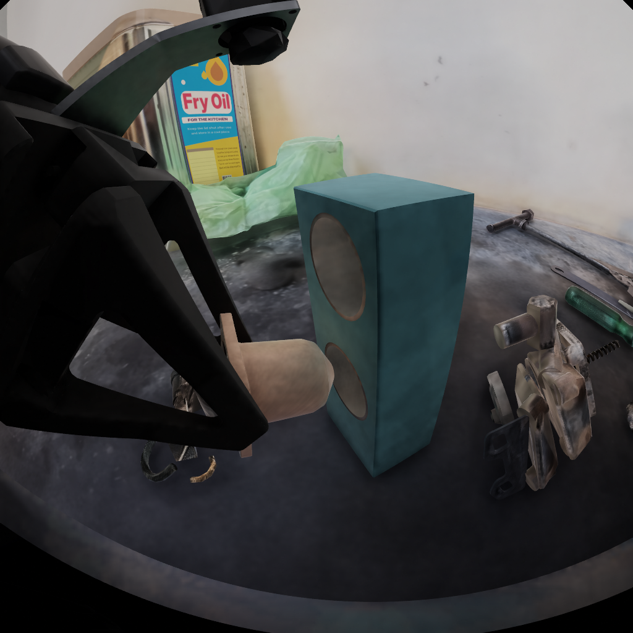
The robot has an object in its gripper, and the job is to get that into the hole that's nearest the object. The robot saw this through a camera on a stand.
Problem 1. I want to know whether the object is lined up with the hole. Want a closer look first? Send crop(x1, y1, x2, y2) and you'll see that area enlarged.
crop(180, 280, 380, 480)
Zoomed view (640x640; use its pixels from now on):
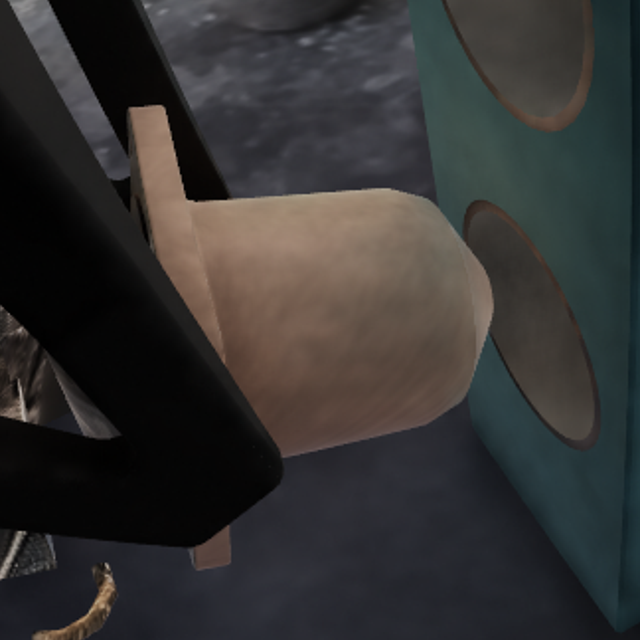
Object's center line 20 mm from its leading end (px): (331, 318)
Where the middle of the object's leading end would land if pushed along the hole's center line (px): (506, 281)
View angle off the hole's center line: 72°
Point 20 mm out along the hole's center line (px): (389, 389)
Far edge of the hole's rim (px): (494, 339)
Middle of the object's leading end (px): (478, 294)
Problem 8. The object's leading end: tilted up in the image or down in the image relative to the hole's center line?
Down
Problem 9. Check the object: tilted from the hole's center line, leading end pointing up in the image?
No
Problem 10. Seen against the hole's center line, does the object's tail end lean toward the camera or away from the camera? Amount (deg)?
8° toward
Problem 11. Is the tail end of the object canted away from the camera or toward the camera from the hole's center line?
Toward
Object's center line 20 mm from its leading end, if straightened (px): (337, 354)
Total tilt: 15°
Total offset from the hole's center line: 7 mm
